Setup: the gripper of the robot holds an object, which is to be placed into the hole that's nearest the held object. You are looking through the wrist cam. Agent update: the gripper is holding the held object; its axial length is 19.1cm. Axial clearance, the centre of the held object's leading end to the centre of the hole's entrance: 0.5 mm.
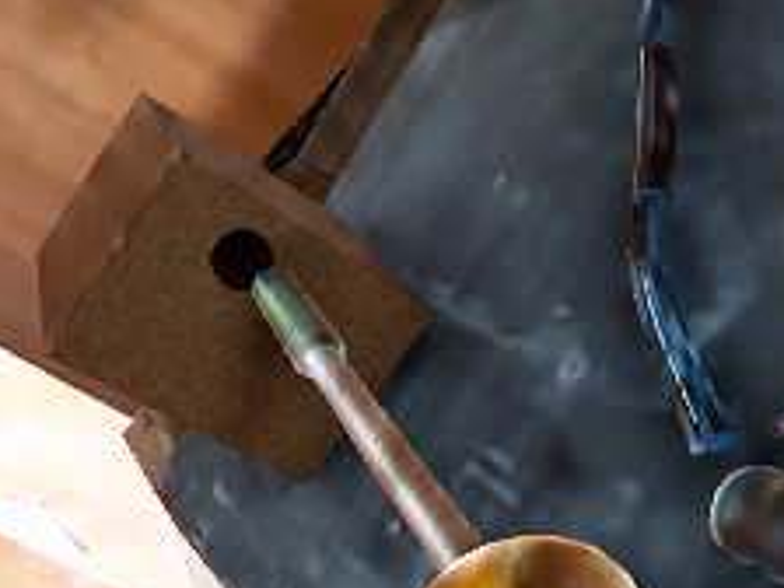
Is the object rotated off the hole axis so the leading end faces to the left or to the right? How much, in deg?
1.4° right
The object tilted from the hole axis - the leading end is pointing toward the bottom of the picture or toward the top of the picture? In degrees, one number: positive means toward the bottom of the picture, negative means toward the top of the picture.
+2.4
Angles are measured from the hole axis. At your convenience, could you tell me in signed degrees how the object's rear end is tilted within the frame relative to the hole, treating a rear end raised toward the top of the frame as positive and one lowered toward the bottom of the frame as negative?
+2.4°
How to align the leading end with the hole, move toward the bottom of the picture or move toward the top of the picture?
up
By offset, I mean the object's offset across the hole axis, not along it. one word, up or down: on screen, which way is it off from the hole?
down
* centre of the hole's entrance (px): (242,260)
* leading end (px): (274,287)
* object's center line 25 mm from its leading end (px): (309,340)
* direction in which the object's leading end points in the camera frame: [-0.23, -0.33, 0.92]
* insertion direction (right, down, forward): [-0.25, -0.36, 0.90]
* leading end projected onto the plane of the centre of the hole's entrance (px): (273,286)
